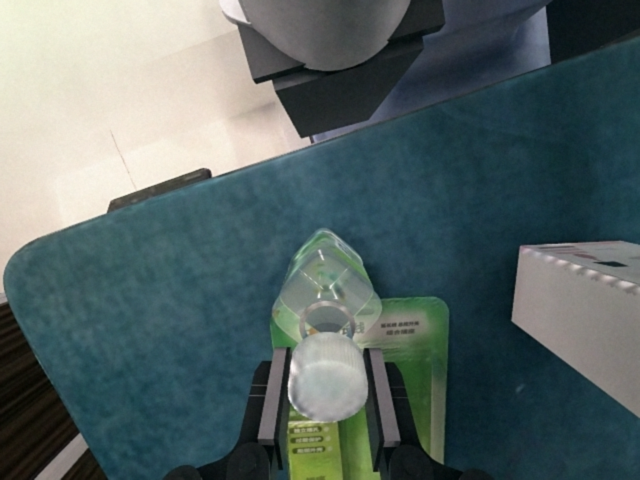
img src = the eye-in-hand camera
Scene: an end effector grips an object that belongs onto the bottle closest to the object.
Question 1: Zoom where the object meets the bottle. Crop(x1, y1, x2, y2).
crop(260, 260, 420, 420)
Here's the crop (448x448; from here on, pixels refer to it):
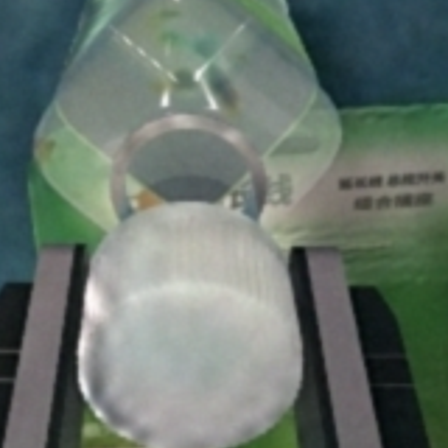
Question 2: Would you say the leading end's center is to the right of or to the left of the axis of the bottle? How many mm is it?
left, 0.4 mm
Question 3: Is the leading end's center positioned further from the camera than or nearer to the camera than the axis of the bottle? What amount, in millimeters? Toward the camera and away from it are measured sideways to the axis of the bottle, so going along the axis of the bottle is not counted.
nearer, 3.2 mm
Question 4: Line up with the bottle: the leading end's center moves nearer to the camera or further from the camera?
further
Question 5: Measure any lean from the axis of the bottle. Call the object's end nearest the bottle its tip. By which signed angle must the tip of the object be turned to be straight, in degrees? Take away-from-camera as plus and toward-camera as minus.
+9°
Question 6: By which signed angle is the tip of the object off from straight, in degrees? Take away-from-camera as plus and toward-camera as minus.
-9°
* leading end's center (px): (188, 283)
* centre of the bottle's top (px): (188, 188)
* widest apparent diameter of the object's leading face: 202 px
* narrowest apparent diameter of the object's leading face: 159 px
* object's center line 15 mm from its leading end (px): (190, 361)
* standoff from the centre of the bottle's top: 36.5 mm
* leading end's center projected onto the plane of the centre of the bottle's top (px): (185, 174)
